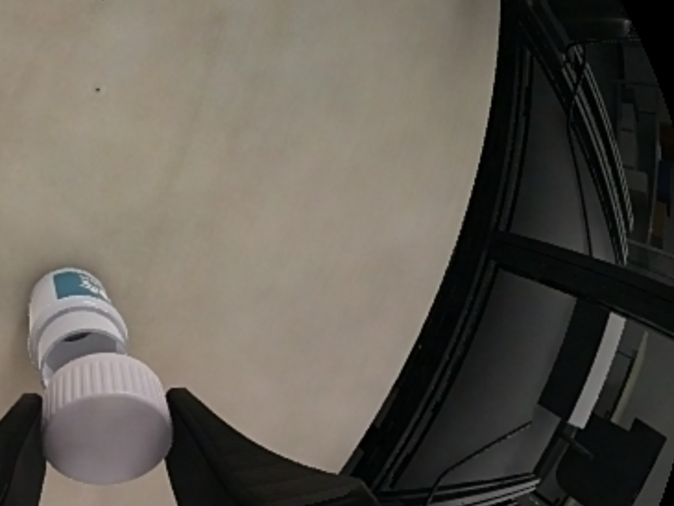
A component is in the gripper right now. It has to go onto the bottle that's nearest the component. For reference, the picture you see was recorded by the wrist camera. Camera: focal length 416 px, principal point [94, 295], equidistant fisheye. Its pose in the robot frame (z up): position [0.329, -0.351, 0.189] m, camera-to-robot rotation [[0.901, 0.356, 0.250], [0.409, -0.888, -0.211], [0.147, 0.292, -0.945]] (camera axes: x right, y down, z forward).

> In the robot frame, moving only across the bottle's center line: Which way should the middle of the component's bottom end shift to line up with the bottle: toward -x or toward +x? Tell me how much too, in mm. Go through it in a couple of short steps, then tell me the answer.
Move to the right ≈ -2.2 mm, along [0.78, 0.63, 0.00]
Move away from the viewer ≈ -3.2 mm, along [0.63, -0.78, 0.00]
x: -2.2 × 0.78 + -3.2 × 0.63 = -3.7 mm
=> -x, 3.7 mm

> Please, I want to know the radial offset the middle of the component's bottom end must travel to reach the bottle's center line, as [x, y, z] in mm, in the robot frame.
[-3.7, 1.1, 0.0]

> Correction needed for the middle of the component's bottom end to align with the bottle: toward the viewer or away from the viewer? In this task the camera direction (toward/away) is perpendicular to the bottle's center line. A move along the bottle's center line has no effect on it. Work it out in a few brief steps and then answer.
Leading end at [103, 402], bottle at [86, 372]
Gap along the axis ≈ 15.3 mm
Pushed straight on, it lands at [95, 378]
Its miss has a component of 8.5 px away from the viewer
Scale that way ≈ 2.65 px/mm
Offset = 8.5 / 2.65 = 3.2 mm
=> toward

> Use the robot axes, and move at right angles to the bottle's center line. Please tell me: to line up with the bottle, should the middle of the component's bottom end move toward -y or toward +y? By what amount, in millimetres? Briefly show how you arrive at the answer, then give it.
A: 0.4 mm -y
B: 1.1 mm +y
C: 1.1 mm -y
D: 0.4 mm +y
Move to the right ≈ -2.2 mm, along [0.78, 0.63, 0.00]
Move away from the viewer ≈ -3.2 mm, along [0.63, -0.78, 0.00]
y: -2.2 × 0.63 + -3.2 × -0.78 = 1.1 mm
=> B

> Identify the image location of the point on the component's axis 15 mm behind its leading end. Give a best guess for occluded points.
[107, 437]

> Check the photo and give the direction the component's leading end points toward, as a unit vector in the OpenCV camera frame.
[-0.05, -0.41, 0.91]

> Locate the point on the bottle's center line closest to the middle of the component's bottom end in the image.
[93, 396]
